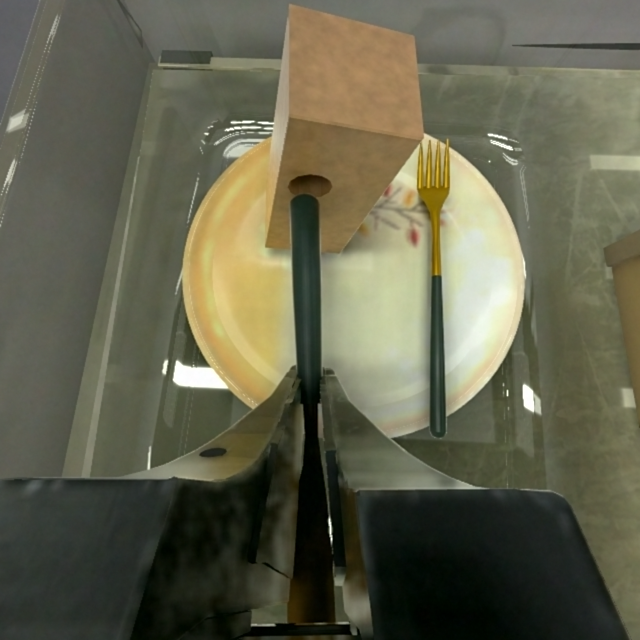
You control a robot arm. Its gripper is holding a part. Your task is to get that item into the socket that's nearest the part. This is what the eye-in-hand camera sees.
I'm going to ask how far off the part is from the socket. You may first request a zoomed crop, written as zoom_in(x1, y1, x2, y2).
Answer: zoom_in(220, 140, 390, 310)
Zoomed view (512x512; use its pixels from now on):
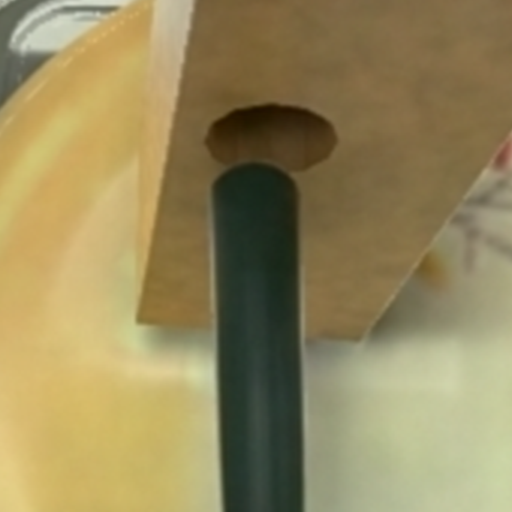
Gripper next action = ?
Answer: Move the part 3 mm to the right and 6 mm toward the viewer. Then push it straight in.
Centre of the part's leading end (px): (253, 171)
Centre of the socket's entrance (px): (271, 141)
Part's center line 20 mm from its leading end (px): (257, 294)
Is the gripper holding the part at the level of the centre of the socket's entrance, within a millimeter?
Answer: Yes
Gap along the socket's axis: 1 mm
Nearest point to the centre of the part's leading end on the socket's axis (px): (271, 146)
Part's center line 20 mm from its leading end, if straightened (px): (254, 296)
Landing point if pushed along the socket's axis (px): (253, 166)
